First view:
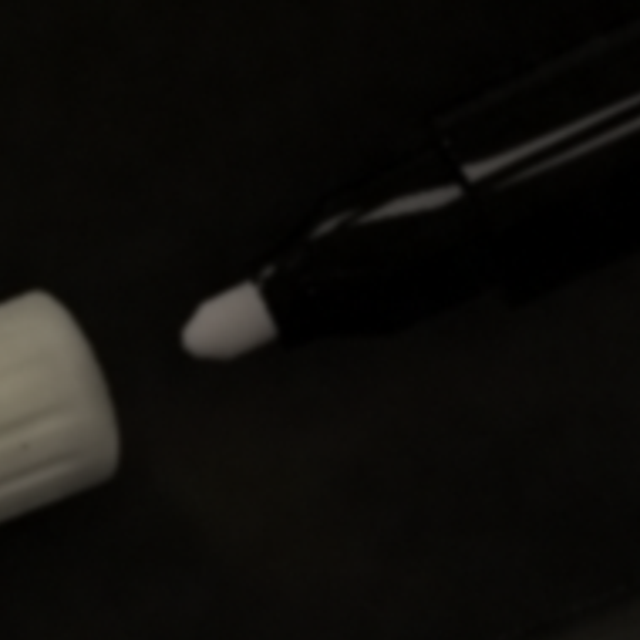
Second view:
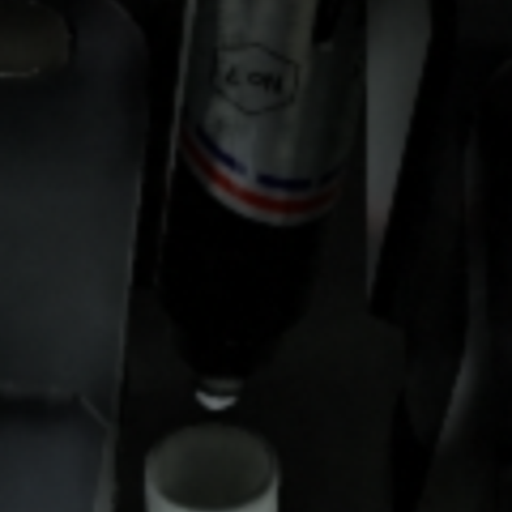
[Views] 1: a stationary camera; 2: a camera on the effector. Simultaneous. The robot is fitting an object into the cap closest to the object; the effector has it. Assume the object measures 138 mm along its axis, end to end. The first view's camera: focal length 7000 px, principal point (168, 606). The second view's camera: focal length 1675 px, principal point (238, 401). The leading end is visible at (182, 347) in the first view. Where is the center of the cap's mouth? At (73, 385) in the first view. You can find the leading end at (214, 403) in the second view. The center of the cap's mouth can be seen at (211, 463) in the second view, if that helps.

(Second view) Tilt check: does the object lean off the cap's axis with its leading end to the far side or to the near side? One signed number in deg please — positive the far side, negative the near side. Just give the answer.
15
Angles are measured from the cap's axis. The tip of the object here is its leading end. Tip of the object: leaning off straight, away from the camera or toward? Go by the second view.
Away
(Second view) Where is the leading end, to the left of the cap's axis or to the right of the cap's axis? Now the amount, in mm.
Right, 0.4 mm
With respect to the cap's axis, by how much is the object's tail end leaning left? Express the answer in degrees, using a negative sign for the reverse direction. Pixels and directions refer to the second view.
-5
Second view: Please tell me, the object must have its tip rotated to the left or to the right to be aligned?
To the right.
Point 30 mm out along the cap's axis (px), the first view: (457, 234)
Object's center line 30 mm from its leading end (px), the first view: (580, 157)
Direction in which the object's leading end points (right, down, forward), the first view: [-0.90, 0.43, -0.06]
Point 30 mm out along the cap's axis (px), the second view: (208, 225)
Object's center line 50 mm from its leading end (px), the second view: (269, 40)
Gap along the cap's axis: 8.2 mm
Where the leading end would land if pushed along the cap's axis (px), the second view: (215, 462)
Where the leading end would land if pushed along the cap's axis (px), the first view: (75, 389)
